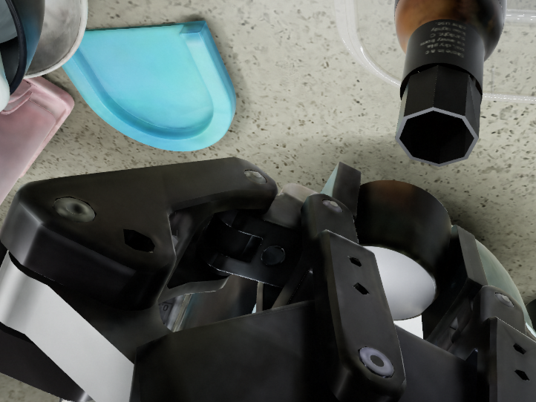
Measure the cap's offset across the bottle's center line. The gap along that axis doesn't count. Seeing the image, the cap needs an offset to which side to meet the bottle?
The right
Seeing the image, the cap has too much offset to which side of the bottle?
The left
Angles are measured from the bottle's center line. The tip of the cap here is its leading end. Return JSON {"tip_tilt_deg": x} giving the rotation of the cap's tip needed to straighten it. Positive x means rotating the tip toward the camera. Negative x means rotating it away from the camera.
{"tip_tilt_deg": 7}
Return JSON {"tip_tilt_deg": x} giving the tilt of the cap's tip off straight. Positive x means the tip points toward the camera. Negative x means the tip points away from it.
{"tip_tilt_deg": -7}
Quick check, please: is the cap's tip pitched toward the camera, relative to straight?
No
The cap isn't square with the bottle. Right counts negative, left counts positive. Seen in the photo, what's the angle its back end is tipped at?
5°
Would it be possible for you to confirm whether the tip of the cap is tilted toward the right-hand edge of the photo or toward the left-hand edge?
It is tilted toward the right-hand edge.
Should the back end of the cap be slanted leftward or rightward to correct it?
It should be slanted rightward.
